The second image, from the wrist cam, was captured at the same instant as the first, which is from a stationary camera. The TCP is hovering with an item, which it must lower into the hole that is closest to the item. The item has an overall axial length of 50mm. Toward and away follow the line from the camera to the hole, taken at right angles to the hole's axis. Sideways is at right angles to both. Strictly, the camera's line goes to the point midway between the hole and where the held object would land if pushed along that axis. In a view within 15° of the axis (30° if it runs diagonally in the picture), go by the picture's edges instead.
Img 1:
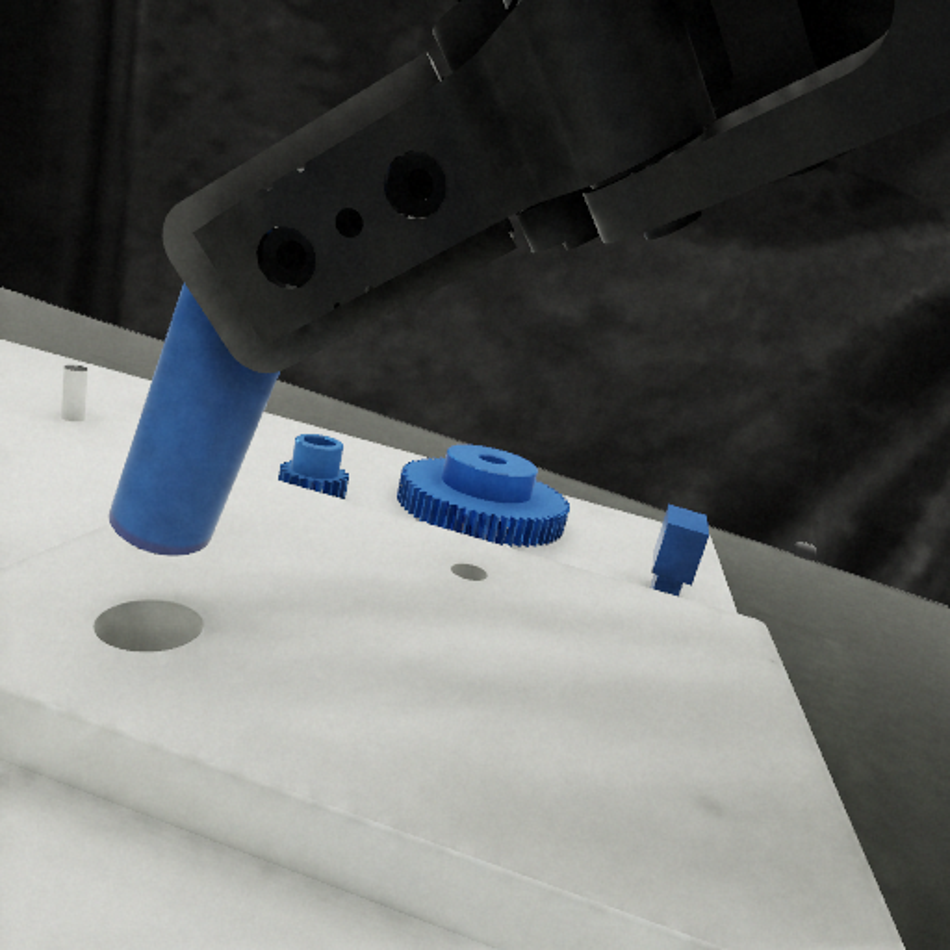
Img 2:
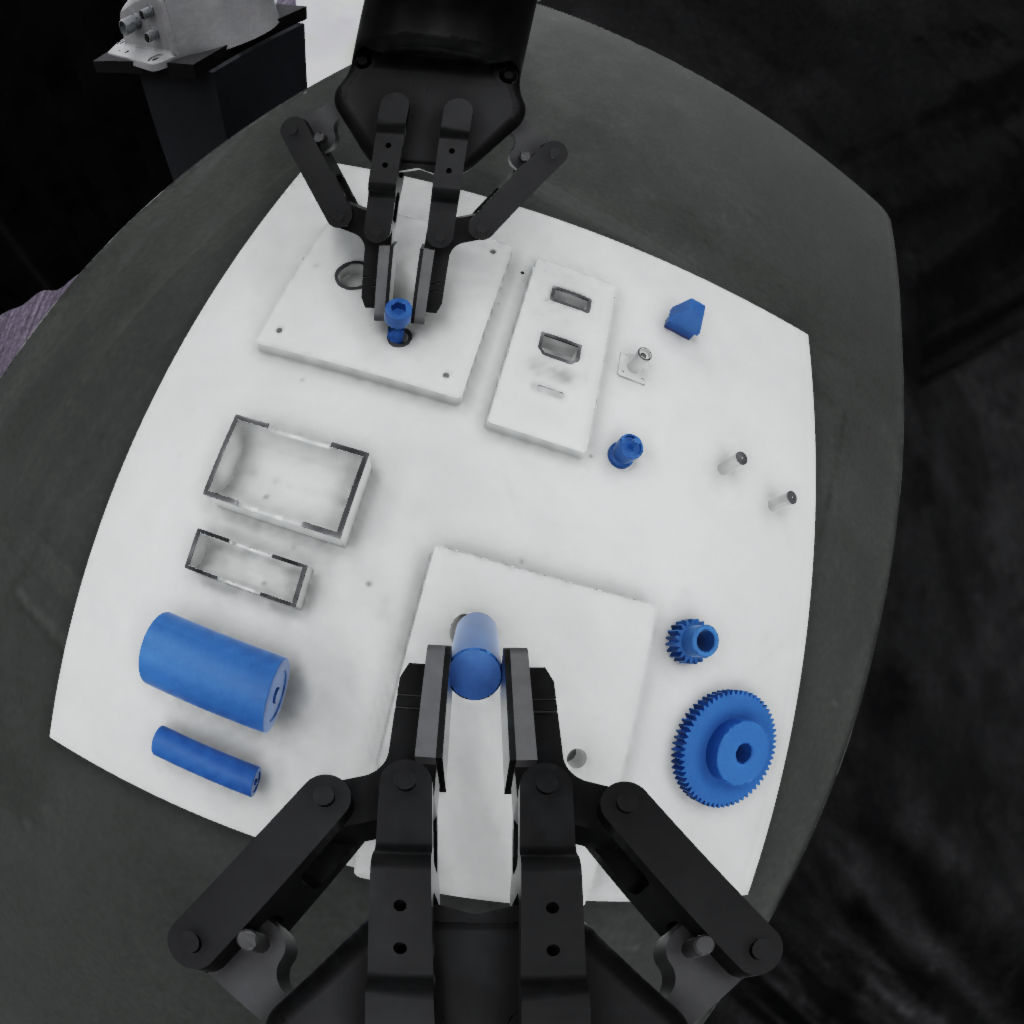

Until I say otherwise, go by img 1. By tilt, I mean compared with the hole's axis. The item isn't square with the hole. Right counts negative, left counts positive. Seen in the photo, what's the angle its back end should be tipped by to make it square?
11°
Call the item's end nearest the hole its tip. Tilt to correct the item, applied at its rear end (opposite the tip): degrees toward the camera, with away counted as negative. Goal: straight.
-13°
